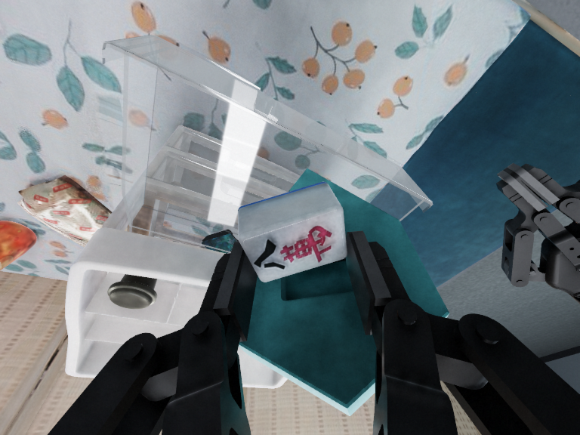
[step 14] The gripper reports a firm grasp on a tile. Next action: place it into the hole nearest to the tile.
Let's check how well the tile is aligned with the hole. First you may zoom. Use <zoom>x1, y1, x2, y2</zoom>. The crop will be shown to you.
<zoom>220, 150, 450, 380</zoom>
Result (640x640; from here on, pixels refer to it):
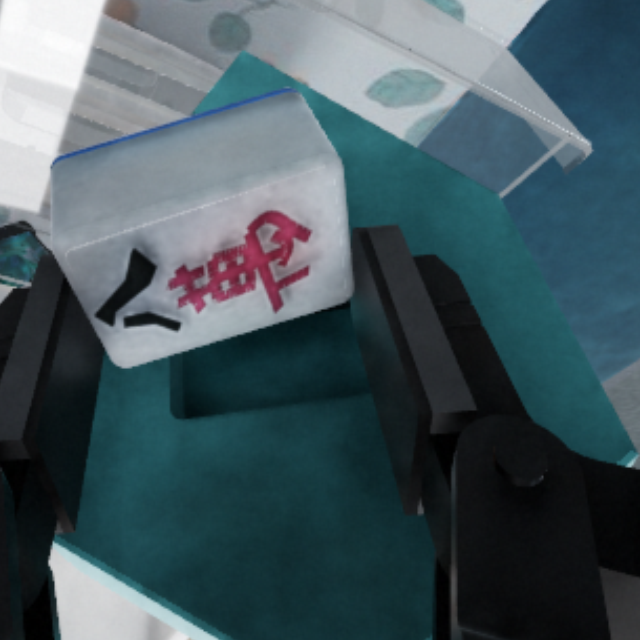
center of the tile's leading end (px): (224, 293)
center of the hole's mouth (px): (290, 339)
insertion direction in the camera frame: [0.22, 0.70, 0.68]
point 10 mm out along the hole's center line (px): (284, 310)
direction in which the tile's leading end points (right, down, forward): [0.22, 0.73, 0.65]
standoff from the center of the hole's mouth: 13.2 mm
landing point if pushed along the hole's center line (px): (236, 332)
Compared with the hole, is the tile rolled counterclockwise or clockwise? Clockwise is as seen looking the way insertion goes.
counterclockwise
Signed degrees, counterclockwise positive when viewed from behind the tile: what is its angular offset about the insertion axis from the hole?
+9
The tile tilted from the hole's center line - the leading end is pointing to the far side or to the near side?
near side
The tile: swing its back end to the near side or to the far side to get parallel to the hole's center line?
near side
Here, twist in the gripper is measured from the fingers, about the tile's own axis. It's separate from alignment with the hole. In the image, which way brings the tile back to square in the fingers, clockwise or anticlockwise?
clockwise
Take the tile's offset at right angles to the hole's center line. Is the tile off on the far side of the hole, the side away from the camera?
Yes
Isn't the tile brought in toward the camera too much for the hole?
No
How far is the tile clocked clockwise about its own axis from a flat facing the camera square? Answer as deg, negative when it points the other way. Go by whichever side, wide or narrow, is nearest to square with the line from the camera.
0
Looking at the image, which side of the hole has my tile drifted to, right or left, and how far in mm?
Left, 10.0 mm
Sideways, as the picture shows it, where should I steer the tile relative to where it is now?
Further right
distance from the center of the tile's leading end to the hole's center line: 11.0 mm
